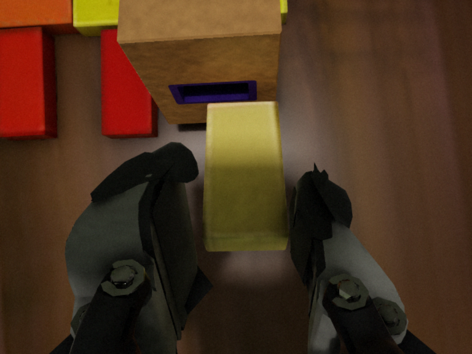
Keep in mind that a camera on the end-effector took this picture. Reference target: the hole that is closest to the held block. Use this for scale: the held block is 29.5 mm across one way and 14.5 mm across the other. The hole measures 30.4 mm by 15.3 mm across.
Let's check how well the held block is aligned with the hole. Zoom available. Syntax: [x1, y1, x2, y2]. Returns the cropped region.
[150, 0, 440, 290]
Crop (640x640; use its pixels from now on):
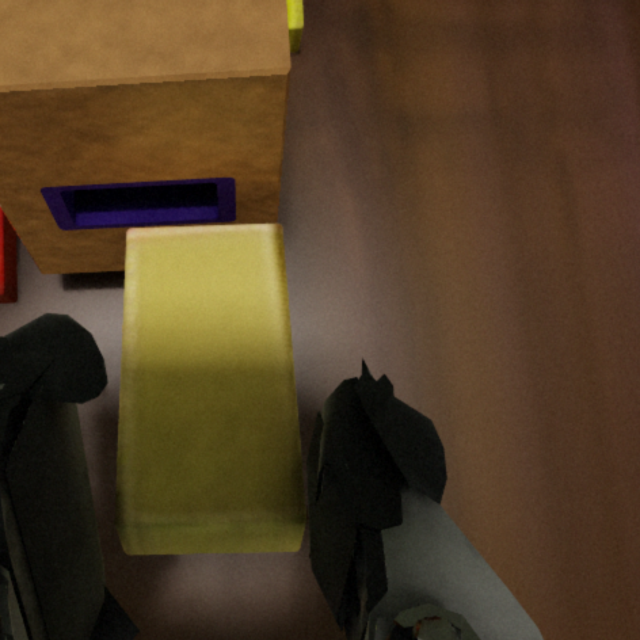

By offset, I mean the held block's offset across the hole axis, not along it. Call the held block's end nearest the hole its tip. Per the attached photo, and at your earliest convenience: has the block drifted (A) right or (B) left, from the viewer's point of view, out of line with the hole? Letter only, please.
A

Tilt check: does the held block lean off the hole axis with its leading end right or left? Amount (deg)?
1 degree right

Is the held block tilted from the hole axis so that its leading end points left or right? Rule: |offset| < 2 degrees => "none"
none

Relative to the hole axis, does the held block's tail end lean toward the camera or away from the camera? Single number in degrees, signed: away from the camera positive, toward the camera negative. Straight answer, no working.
-15

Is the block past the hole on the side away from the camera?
No

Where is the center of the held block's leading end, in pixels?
(205, 248)

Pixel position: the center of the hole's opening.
(142, 205)

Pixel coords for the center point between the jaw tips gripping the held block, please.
(207, 418)

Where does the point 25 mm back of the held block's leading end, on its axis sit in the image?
(207, 356)

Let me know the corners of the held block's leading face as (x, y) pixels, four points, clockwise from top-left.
(126, 225), (282, 220), (278, 268), (133, 273)

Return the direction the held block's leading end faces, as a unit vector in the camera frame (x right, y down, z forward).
[-0.01, -0.87, 0.50]

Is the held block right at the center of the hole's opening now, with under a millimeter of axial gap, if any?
No

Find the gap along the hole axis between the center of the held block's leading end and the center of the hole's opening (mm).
10.0

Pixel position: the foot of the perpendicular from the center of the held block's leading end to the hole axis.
(142, 251)

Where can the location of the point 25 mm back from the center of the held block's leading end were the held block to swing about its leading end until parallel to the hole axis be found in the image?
(209, 370)

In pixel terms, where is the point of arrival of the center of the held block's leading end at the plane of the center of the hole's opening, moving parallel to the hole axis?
(203, 201)
